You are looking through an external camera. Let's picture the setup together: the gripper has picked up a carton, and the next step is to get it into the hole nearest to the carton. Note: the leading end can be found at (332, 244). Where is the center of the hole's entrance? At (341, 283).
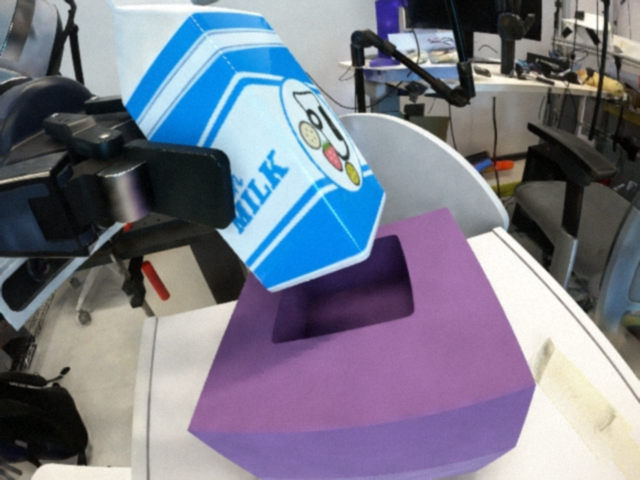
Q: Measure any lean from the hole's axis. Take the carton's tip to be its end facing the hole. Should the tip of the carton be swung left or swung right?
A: It should be swung left.
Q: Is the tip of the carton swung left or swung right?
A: It's swung right.
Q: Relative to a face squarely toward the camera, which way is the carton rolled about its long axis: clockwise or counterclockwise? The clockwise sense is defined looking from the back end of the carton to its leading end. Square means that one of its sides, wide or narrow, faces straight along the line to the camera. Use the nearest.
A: Clockwise
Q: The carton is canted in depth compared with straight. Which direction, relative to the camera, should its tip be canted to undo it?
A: Away from the camera
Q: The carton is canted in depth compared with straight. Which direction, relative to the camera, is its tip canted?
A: Toward the camera
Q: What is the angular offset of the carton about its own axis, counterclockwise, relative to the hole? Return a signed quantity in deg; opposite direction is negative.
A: -13
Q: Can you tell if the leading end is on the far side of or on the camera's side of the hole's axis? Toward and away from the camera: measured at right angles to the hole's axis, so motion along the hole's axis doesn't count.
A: Far side
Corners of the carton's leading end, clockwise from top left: (307, 233), (388, 196), (370, 261), (270, 295)
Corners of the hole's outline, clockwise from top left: (290, 262), (398, 231), (418, 314), (267, 345)
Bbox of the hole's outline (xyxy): [267, 231, 418, 345]
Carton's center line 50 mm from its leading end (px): (241, 120)
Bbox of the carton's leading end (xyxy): [270, 196, 388, 295]
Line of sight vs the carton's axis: 69 deg
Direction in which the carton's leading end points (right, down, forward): [0.56, 0.76, 0.33]
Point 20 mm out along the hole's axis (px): (319, 234)
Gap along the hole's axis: 11 mm
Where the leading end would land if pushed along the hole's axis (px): (342, 269)
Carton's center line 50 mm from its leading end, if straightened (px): (270, 102)
